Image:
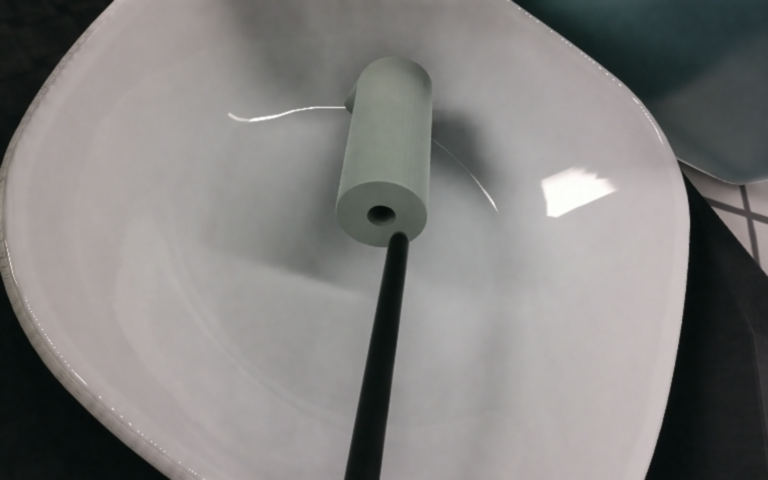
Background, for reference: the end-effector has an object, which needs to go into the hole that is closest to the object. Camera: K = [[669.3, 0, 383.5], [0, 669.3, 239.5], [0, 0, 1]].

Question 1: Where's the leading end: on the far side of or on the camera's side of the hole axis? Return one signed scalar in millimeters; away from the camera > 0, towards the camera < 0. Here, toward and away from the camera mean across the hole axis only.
1.7

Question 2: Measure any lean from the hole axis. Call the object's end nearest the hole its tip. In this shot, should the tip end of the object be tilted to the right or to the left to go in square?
It should be tilted to the left.

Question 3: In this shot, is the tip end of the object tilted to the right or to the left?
It's tilted to the right.

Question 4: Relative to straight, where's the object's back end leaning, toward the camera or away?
It's leaning toward the camera.

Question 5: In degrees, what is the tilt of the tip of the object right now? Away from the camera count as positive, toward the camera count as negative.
+2°
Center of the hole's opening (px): x=381, y=216
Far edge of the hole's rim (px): x=380, y=226
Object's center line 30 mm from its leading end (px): x=378, y=375
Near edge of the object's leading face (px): x=401, y=228
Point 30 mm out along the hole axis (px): x=366, y=355
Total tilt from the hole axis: 4°
